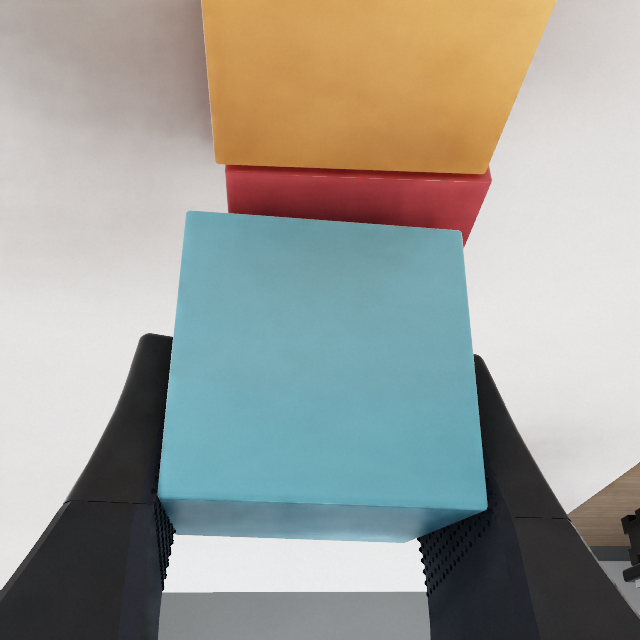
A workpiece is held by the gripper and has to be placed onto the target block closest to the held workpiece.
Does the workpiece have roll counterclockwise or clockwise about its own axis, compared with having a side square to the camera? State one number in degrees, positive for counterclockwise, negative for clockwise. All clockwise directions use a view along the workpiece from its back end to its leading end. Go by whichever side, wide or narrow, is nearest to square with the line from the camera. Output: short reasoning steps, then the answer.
Across its leading end, its midline runs from [188, 273] to [425, 289]
Square to the camera, that would run from [189, 280] to [428, 283]
So it's rolled about 7° clockwise
=> -7

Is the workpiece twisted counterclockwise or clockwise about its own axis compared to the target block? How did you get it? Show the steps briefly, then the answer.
Across its leading end, its midline runs from [188, 273] to [425, 289]
Matched to the target block, that would run from [189, 277] to [427, 285]
So it's rolled about 4° clockwise
=> Clockwise

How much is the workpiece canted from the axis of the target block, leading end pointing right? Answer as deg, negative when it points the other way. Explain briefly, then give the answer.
Leading end at [309, 281]
30 mm back along its center line: [307, 458]
If it were straight, that would be at [310, 451]
The difference has a component of 4.0 px left
At about 6.7 px/mm, that's 4.0 / 6.7 = 0.6 mm
Its back end leans asin(0.6 / 30) = 1° that way, so its leading end points right
=> +1

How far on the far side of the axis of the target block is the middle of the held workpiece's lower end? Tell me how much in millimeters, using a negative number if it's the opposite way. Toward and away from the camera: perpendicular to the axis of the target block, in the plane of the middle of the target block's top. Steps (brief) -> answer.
Leading end at [309, 281], target block at [347, 256]
Gap along the axis ≈ 4.9 mm
Pushed straight on, it lands at [309, 258]
Its miss has a component of 0.7 px away from the camera
Scale that way ≈ 3.39 px/mm
Offset = 0.7 / 3.39 = 0.2 mm
=> +0.2

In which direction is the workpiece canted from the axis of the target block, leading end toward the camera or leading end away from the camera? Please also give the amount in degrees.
Toward, 7°

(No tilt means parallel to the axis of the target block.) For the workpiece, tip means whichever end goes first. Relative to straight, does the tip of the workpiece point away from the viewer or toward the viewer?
toward

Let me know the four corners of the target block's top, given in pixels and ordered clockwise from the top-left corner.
[222, 170], [495, 180], [437, 318], [234, 314]

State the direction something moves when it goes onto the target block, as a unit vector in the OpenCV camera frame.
[-0.01, -0.86, 0.51]

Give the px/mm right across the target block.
5.8

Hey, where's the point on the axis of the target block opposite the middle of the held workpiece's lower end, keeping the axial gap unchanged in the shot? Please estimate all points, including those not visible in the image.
[348, 280]
